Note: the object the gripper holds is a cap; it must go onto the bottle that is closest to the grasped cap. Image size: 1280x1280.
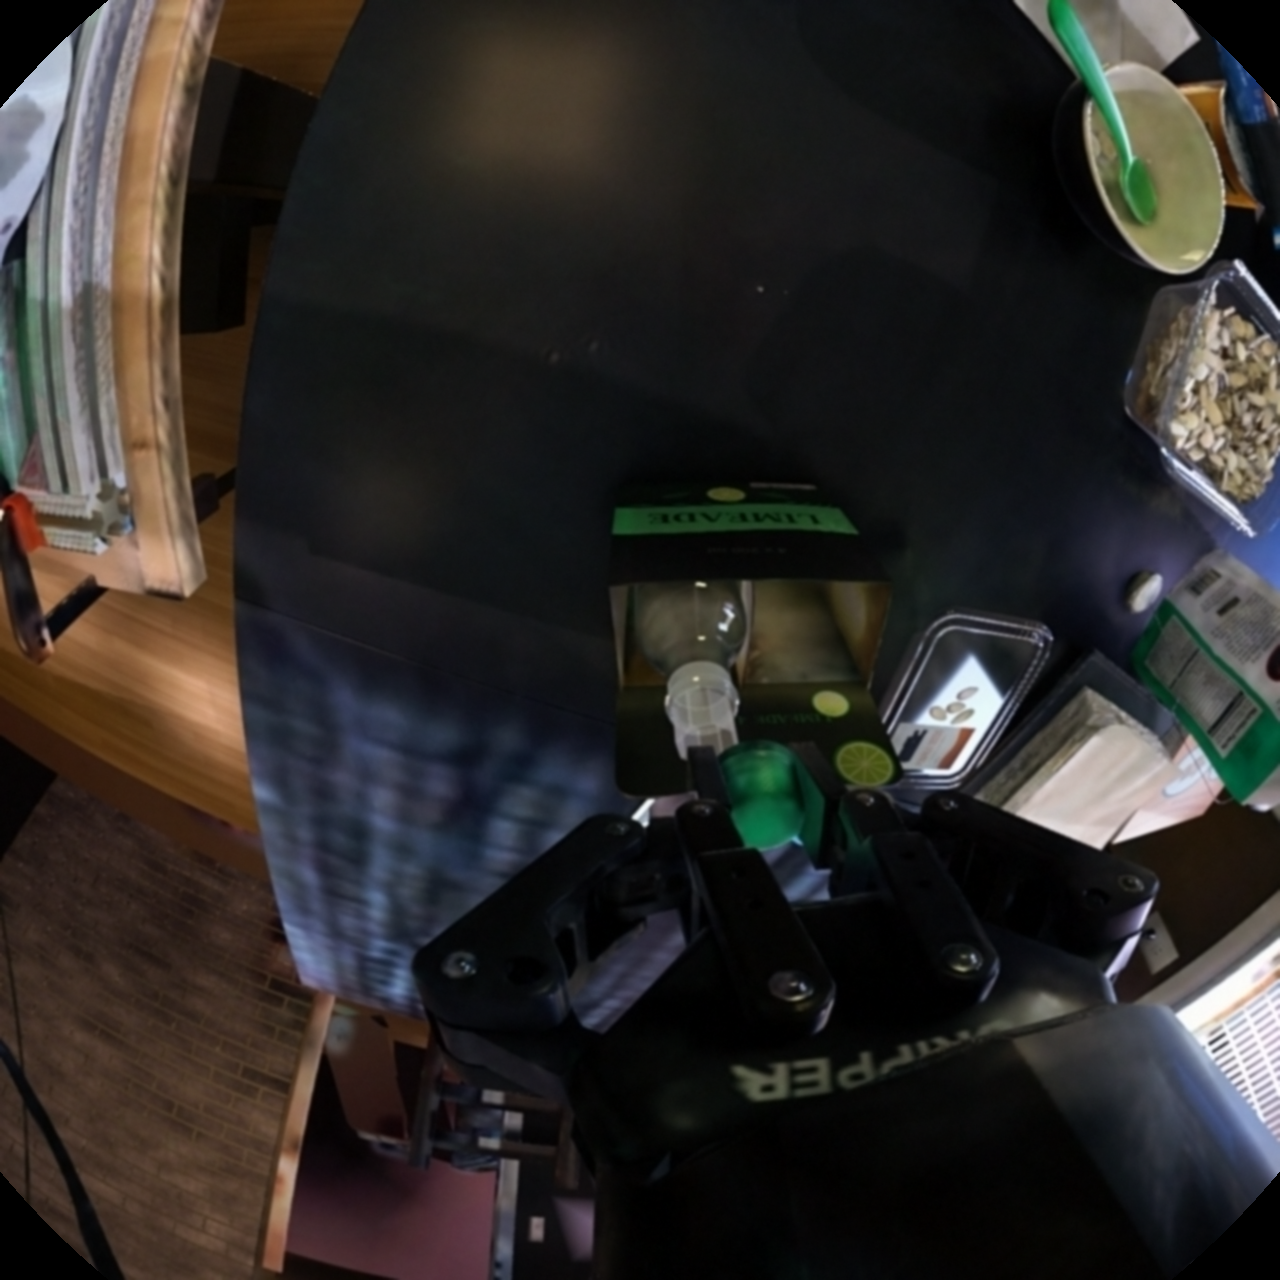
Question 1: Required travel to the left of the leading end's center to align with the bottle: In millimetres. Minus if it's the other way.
12.1
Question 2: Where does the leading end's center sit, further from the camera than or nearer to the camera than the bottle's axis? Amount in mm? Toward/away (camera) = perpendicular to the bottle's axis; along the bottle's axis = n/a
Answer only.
nearer, 7.2 mm
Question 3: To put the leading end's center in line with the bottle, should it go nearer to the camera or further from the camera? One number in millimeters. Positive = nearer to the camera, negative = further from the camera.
-7.2
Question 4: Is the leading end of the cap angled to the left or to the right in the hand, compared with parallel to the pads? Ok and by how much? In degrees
right, 0.8°
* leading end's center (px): (751, 770)
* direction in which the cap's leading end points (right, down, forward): [0.00, -0.57, 0.82]
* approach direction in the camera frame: [-0.01, -0.58, 0.81]
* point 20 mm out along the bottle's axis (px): (714, 791)
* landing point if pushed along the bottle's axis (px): (742, 722)
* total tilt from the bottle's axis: 0.9°
